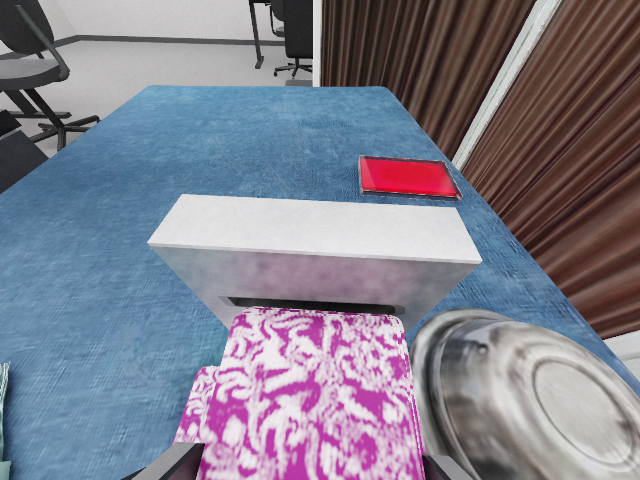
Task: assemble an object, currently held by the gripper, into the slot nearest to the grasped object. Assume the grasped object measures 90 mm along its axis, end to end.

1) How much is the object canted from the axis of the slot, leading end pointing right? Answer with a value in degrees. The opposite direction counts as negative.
0
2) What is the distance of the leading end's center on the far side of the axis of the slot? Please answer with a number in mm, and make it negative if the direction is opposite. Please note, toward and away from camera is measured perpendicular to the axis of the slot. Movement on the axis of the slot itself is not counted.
-0.1
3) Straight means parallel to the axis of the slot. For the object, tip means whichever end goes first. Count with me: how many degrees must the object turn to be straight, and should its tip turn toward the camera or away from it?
2 degrees, away from the camera.
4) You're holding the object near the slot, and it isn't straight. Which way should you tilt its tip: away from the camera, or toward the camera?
away
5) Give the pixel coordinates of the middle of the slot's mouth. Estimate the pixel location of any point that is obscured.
x=312, y=305
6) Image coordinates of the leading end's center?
x=321, y=311
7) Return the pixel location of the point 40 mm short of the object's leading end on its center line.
x=314, y=461
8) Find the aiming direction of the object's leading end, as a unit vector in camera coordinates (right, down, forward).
[0.05, -0.79, 0.61]
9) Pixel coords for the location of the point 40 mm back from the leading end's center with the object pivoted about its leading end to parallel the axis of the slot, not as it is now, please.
x=313, y=462
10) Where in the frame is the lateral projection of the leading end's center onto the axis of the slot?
x=312, y=311
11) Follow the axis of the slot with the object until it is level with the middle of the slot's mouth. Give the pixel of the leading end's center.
x=321, y=306
